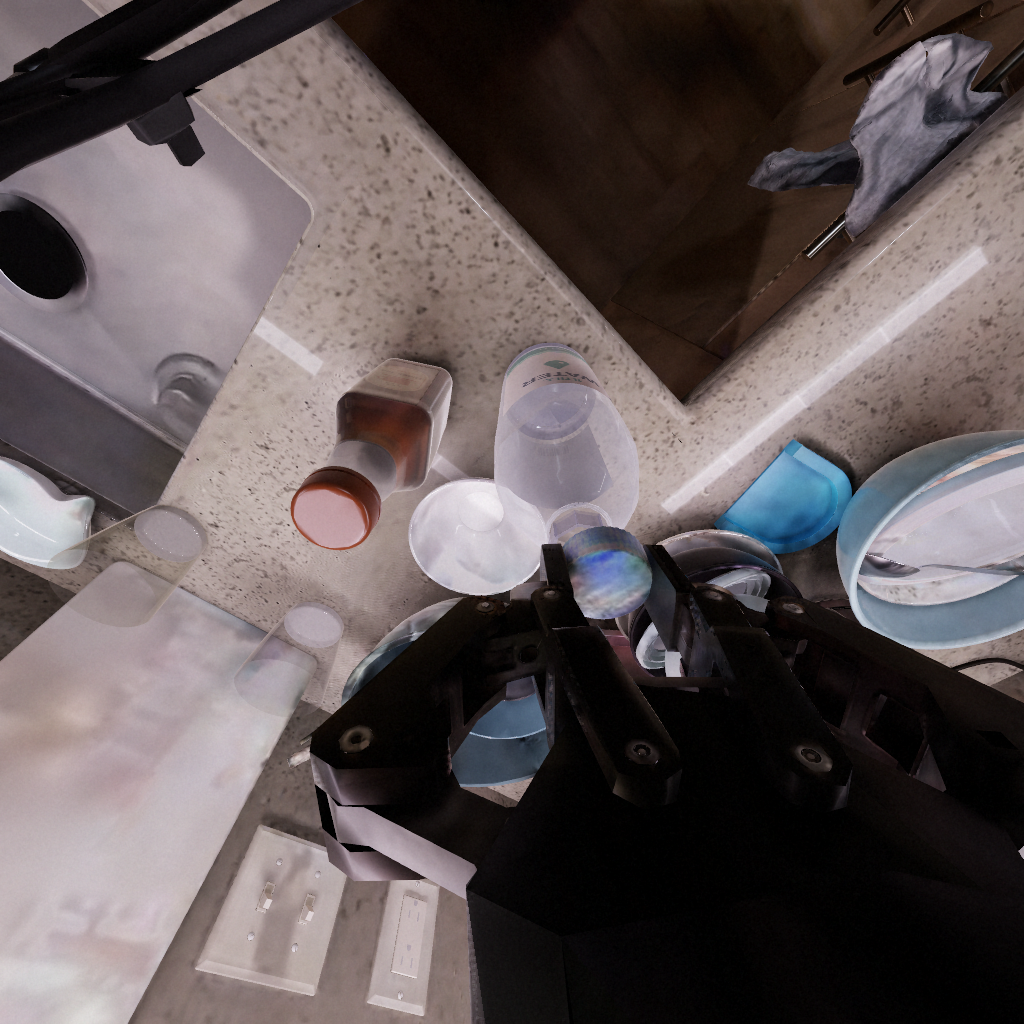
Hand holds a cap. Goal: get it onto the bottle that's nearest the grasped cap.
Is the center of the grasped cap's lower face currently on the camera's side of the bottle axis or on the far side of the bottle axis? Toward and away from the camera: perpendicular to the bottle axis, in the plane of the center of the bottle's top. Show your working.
Leading end at (600,562), bottle at (583,551)
Gap along the axis ≈ 14.0 mm
Pushed straight on, it lands at (594,541)
Its miss has a component of 7.9 px towards the camera
Scale that way ≈ 2.01 px/mm
Offset = 7.9 / 2.01 = 3.9 mm
So: camera's side
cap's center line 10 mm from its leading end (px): (604,579)
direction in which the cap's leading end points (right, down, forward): [0.01, -0.52, 0.85]
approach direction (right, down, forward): [0.01, -0.51, 0.86]
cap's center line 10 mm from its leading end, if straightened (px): (604,578)
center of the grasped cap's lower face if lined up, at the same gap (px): (587,573)
